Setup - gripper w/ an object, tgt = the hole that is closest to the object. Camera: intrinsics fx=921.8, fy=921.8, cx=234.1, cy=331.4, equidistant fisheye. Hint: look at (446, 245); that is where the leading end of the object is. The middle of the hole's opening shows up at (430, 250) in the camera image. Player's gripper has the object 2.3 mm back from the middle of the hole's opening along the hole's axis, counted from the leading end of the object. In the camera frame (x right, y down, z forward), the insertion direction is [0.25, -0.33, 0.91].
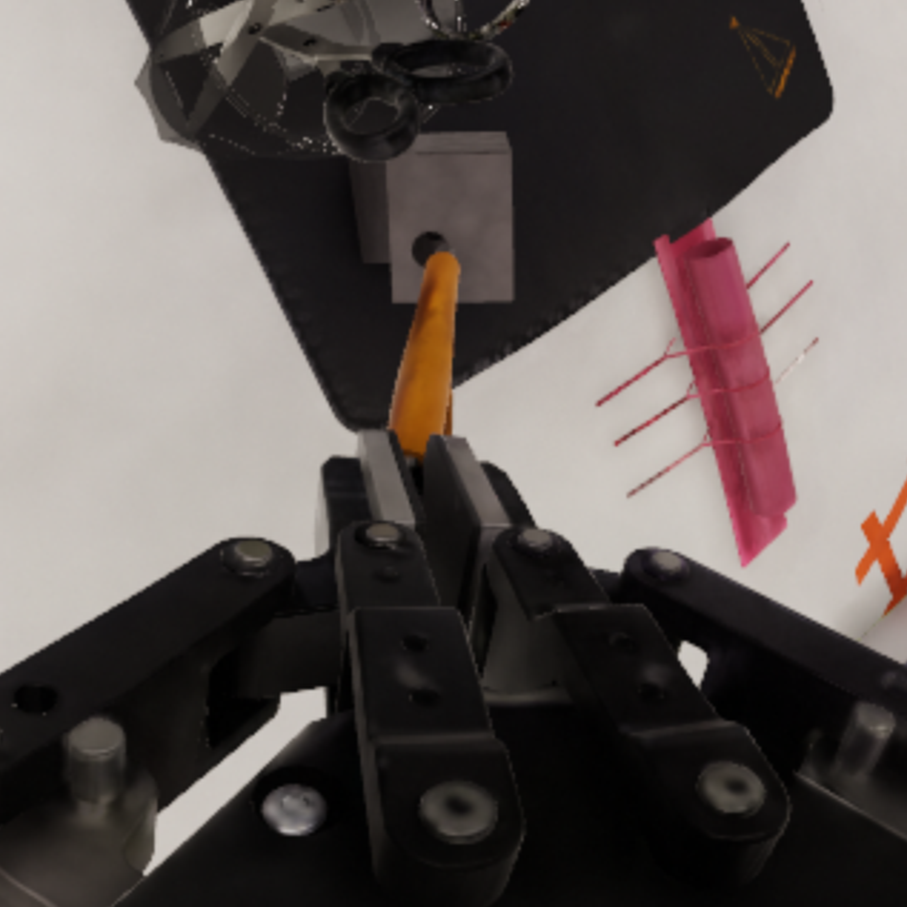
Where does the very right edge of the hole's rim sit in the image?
(449, 251)

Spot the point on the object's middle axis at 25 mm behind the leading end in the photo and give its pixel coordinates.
(441, 277)

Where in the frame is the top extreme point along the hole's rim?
(431, 231)

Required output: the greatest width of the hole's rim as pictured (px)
38

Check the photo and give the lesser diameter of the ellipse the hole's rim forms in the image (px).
36

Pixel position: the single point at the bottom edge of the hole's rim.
(429, 268)

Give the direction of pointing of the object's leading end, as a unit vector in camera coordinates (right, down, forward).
[0.26, -0.44, 0.86]

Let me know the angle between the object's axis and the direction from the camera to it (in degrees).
21

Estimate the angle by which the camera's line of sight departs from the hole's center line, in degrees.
15

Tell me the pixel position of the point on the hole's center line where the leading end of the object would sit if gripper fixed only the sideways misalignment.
(430, 252)

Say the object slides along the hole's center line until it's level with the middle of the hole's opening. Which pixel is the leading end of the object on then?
(446, 243)

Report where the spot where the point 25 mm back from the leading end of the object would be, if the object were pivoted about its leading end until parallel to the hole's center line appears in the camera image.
(443, 267)

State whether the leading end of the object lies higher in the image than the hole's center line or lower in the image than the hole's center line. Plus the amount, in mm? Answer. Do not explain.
2.5 mm higher

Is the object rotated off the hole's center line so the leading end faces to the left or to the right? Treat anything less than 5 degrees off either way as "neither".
neither

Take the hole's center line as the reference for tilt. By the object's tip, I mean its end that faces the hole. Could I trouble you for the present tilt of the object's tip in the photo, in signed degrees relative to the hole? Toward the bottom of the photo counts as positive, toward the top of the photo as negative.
-7°

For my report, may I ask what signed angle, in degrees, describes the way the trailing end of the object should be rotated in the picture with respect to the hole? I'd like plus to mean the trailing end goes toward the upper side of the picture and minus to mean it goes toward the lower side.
+7°
